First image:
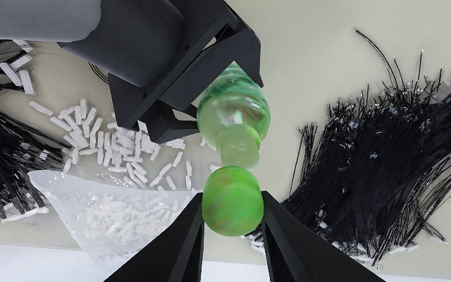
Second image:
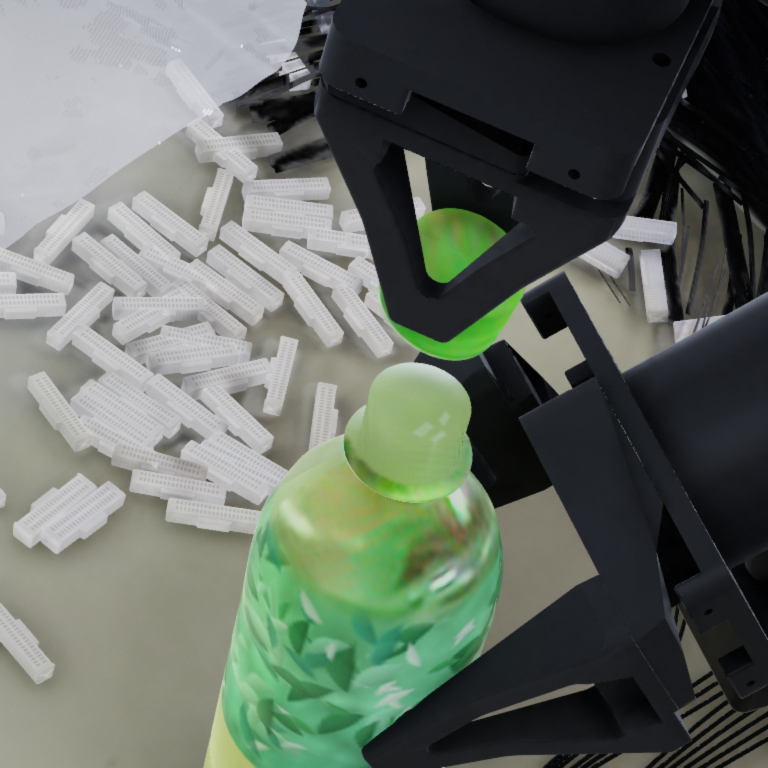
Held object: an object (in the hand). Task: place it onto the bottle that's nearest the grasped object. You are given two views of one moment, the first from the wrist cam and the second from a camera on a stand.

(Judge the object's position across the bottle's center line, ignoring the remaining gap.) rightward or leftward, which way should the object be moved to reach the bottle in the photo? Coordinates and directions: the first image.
rightward
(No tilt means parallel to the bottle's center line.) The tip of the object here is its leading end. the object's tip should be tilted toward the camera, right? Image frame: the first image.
yes
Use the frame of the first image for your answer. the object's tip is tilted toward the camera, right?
no
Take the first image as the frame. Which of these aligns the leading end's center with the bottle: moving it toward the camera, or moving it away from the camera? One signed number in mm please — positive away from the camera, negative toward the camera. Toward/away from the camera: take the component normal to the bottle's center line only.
-2.8
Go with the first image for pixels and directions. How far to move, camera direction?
2.8 mm toward the camera.
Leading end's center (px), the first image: [231, 190]
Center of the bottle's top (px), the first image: [240, 159]
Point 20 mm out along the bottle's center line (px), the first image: [243, 180]
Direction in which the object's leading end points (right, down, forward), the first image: [-0.01, -0.31, 0.95]
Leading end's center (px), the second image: [437, 307]
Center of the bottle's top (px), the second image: [420, 401]
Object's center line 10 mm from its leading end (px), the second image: [455, 281]
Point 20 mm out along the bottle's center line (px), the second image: [437, 345]
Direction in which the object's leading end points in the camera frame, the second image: [-0.38, 0.56, 0.73]
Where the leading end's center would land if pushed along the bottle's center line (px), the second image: [417, 377]
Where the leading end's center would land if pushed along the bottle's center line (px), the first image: [229, 163]
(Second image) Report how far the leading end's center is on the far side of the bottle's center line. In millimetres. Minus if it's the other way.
7.2
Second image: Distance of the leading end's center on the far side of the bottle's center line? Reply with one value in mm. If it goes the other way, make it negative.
7.2
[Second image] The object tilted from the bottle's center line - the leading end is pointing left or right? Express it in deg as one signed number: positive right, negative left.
-13
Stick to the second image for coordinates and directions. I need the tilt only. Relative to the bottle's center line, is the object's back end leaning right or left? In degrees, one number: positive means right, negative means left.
13
